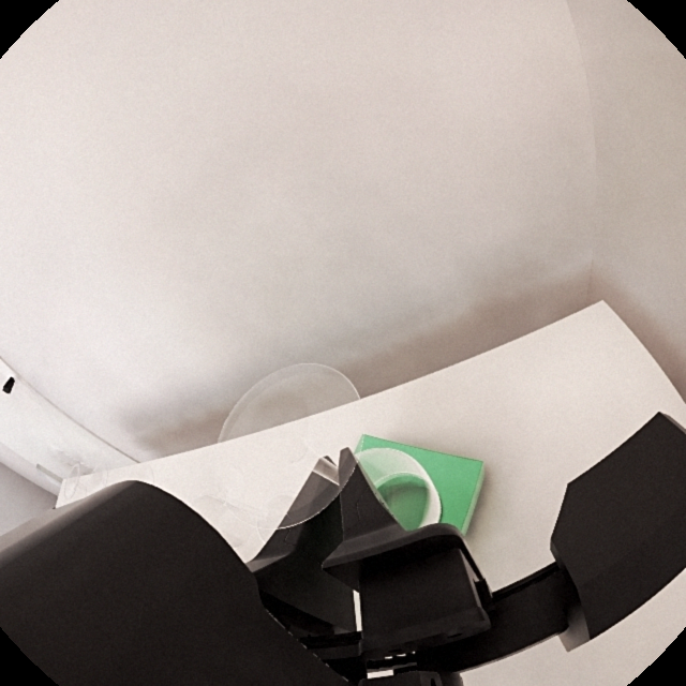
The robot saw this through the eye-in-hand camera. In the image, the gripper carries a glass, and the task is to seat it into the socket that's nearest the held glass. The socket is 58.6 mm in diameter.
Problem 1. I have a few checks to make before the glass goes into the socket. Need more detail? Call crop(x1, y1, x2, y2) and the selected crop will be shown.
crop(240, 350, 490, 600)
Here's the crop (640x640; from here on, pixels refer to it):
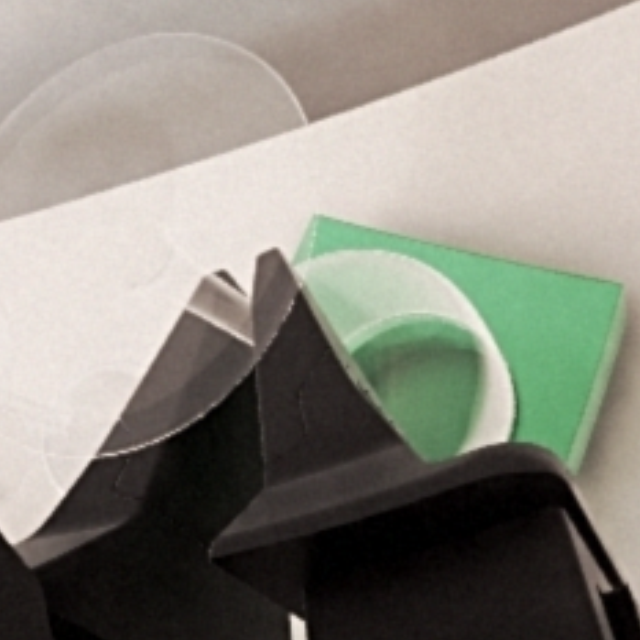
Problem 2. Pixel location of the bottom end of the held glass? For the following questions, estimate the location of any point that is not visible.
(410, 411)
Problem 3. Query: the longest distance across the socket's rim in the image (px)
204 px
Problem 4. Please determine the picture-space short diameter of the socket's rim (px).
187 px
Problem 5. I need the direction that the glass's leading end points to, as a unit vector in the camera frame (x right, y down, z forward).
[0.43, 0.61, 0.67]
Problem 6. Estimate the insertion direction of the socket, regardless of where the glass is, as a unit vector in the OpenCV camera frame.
[0.41, 0.62, 0.66]
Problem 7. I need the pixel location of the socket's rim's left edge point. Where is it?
(319, 428)
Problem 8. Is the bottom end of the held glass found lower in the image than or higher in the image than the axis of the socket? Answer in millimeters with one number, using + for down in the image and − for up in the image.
3.1
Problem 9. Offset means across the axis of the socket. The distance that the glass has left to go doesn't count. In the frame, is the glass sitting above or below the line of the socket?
Below
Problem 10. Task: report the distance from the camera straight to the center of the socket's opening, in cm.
23.5 cm
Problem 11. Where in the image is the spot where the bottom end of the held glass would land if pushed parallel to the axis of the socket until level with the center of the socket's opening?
(431, 424)
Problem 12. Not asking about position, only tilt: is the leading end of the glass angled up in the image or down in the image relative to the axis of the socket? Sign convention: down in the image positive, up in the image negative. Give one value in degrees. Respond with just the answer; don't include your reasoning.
-1
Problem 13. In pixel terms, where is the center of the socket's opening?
(416, 416)
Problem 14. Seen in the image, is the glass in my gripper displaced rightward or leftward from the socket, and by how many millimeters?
Rightward, 4.3 mm
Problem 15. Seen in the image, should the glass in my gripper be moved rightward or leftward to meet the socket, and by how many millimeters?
Leftward, 4.3 mm
